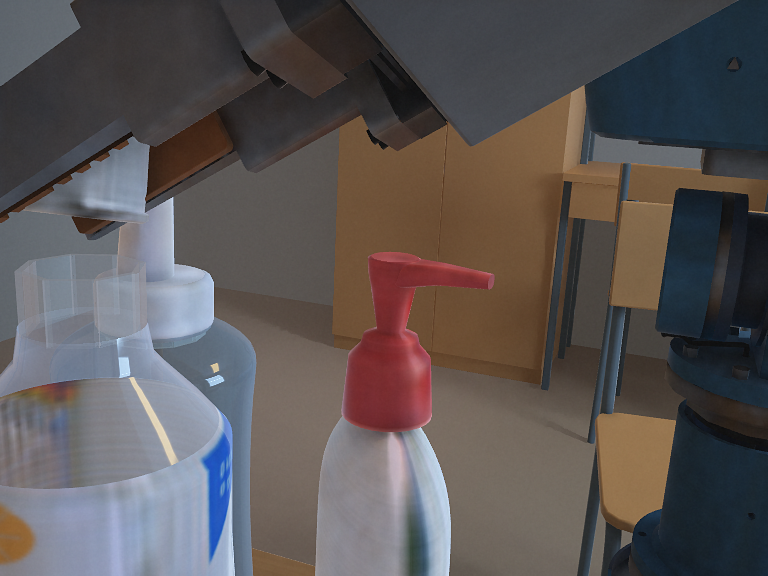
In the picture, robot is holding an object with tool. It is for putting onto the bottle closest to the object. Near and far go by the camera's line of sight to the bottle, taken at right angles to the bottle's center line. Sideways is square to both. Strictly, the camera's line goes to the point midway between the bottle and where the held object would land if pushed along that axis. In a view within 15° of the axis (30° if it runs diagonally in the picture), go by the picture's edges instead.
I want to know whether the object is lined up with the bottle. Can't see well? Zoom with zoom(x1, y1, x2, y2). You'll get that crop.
zoom(0, 150, 240, 390)
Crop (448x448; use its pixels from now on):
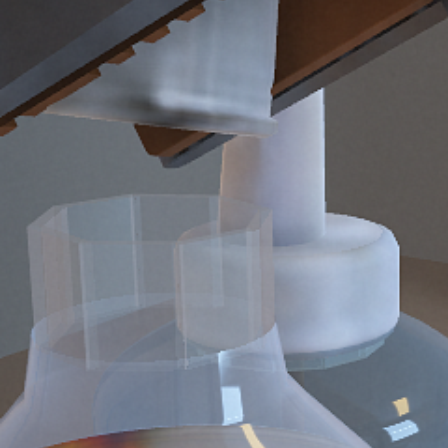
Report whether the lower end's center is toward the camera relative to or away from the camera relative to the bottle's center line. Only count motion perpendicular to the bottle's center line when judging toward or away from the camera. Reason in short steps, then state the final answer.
Lower end at (122, 120), bottle at (154, 217)
Gap along the axis ≈ 11.1 mm
Pushed straight on, it lands at (127, 226)
Its miss has a component of 7.3 px toward the camera
Scale that way ≈ 2.2 px/mm
Offset = 7.3 / 2.2 = 3.3 mm
Answer: Toward
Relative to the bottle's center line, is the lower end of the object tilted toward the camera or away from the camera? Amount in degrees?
Toward, 9°
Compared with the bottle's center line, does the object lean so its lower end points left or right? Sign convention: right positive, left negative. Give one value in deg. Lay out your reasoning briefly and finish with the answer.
Lower end at (122, 120)
10 mm back along its center line: (131, 22)
If it were straight, that would be at (117, 22)
The difference has a component of 14.7 px right
At about 10.68 px/mm, that's 14.7 / 10.68 = 1.4 mm
Its back end leans asin(1.4 / 10) = 8° that way, so its lower end points left
Answer: -8
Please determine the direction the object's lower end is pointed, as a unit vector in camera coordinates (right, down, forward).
[-0.12, 0.99, 0.05]
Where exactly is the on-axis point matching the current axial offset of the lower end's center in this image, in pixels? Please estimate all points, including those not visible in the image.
(149, 115)
